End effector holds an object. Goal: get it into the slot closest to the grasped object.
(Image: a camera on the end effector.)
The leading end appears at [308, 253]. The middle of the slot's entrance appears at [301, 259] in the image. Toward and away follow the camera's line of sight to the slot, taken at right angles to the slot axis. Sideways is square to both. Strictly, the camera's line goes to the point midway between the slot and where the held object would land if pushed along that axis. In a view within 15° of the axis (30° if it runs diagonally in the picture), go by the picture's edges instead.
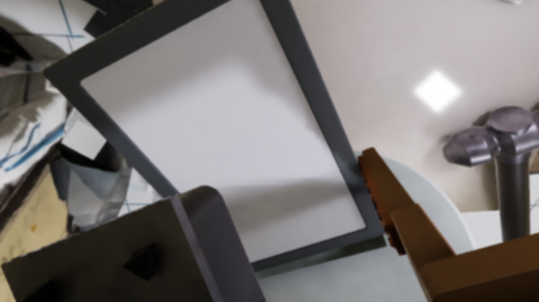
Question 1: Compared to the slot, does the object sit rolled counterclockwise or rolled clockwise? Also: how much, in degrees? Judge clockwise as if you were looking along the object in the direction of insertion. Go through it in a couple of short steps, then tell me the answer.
Across its leading end, its midline runs from [240, 274] to [384, 231]
Matched to the slot, that would run from [240, 272] to [385, 232]
So it's rolled about 2° counterclockwise
So: Counterclockwise, 2°

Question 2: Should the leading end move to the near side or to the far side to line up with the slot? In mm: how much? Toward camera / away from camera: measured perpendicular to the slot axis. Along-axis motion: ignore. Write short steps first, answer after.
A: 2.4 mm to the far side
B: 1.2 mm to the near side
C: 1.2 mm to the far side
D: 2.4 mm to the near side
Leading end at [308, 253], slot at [301, 259]
Gap along the axis ≈ 3.5 mm
Pushed straight in, it lands at [311, 257]
Its miss has a component of 4.8 px to the near side
Scale that way ≈ 2.0 px/mm
Offset = 4.8 / 2.0 = 2.4 mm
So: A

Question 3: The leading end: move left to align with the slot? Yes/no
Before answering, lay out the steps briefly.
Leading end at [308, 253], slot at [301, 259]
Gap along the axis ≈ 3.5 mm
Pushed straight in, it lands at [311, 257]
Its miss has a component of 8.9 px right
Scale that way ≈ 2.29 px/mm
Offset = 8.9 / 2.29 = 3.9 mm
So: Yes

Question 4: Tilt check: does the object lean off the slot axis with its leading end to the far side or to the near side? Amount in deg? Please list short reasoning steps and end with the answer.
If it were straight, the object would be seen about 36° from end-on
It's seen about 36° from end-on
Its back end leans 36 - 36 = 0°
So: 0°

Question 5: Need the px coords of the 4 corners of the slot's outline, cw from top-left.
[230, 270], [381, 229], [387, 246], [229, 287]

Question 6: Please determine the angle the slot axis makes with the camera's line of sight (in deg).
36°
